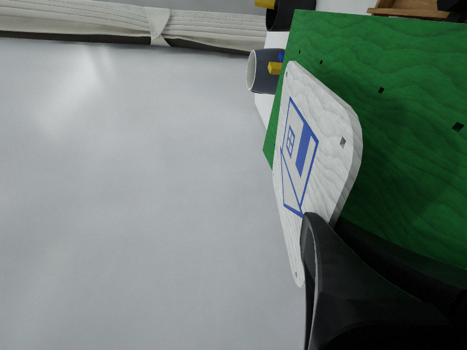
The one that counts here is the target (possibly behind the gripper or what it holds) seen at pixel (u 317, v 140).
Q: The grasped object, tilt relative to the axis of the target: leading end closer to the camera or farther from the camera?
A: closer

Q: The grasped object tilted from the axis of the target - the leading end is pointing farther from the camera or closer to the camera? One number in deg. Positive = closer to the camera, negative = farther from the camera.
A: 12.1

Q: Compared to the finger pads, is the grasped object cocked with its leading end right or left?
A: right

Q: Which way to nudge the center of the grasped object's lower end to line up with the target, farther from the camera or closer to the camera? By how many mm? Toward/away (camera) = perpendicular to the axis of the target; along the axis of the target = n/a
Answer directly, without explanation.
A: 14.9 mm farther

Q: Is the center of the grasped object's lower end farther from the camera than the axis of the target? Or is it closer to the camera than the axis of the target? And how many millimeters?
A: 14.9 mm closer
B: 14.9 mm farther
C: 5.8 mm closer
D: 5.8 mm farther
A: A

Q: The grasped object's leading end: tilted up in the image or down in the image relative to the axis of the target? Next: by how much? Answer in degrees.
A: 0.5° up
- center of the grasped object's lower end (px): (295, 166)
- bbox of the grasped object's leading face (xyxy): [274, 56, 378, 297]
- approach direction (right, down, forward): [0.98, -0.02, 0.19]
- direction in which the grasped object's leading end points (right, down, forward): [1.00, -0.01, -0.02]

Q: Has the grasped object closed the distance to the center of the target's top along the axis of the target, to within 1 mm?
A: no
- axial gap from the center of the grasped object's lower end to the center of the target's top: 27.3 mm
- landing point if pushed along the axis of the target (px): (327, 166)
